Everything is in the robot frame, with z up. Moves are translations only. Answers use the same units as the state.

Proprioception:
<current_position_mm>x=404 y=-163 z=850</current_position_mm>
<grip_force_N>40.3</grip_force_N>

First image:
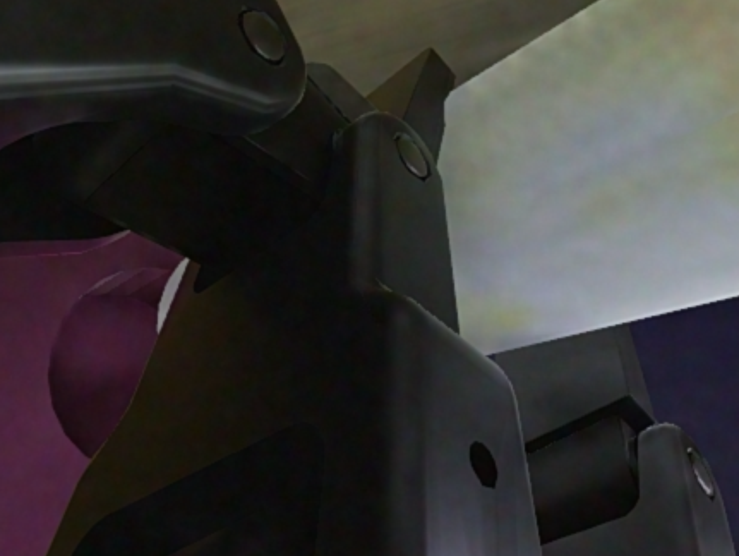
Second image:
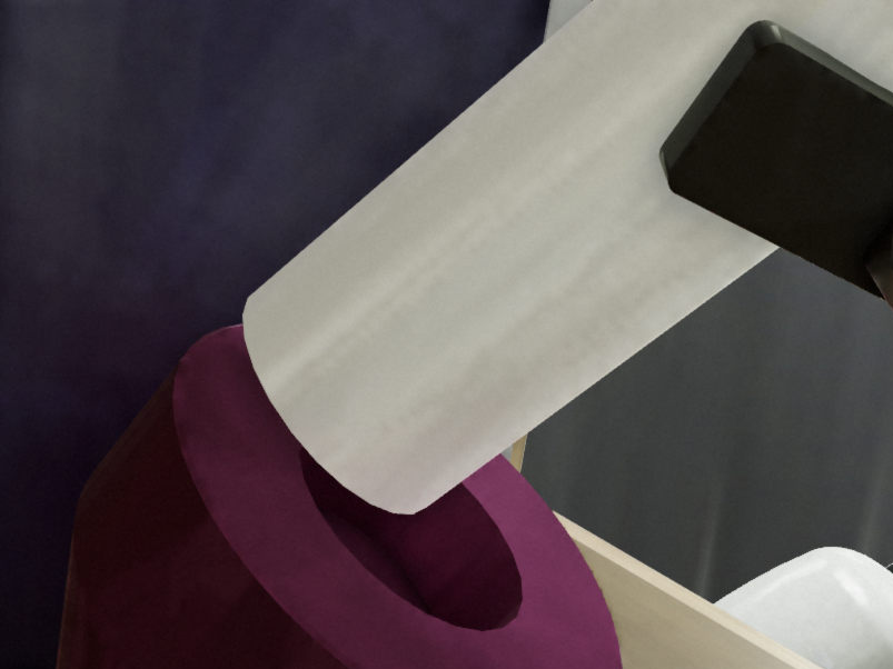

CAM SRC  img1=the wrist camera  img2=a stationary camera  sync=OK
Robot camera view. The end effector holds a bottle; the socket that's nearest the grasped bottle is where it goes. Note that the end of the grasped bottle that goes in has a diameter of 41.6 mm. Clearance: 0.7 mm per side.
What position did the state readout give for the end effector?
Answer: x=404 y=-163 z=850
